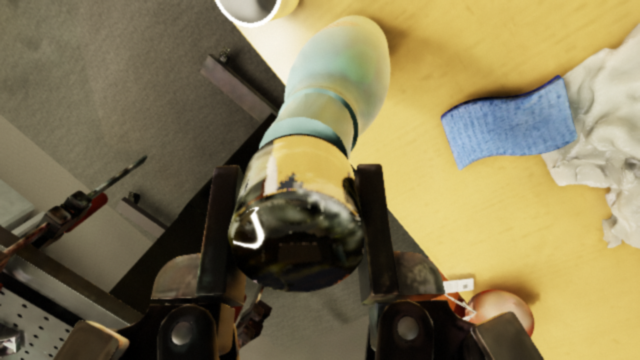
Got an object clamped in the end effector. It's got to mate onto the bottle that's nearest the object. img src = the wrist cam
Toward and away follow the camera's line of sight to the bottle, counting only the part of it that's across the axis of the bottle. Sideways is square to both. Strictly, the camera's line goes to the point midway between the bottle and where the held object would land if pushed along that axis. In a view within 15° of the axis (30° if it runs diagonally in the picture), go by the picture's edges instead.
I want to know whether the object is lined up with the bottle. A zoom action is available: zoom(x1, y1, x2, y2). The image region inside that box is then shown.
zoom(220, 80, 430, 290)
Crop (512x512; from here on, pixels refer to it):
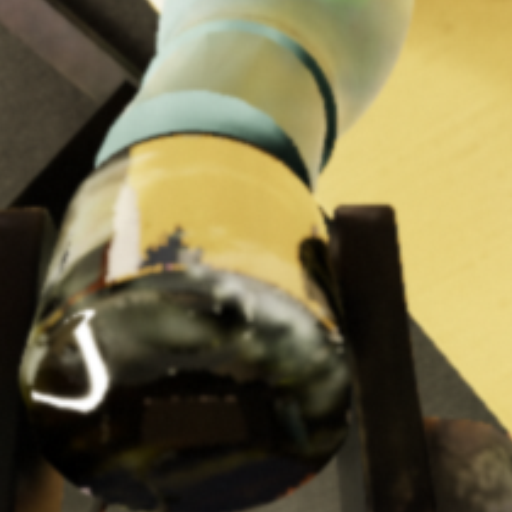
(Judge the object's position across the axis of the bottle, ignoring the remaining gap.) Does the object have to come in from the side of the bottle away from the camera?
Yes
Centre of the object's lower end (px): [195, 244]
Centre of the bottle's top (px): [201, 198]
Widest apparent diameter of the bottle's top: 223 px
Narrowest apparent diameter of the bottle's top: 195 px
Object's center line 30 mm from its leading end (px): [193, 394]
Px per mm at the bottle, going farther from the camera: 6.1
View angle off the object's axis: 34 deg
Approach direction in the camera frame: [0.16, -0.49, 0.86]
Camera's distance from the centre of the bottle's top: 11.5 cm
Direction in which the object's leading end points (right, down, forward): [-0.05, -0.56, 0.83]
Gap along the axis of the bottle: 4 mm
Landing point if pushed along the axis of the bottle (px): [200, 231]
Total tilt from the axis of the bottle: 13 deg
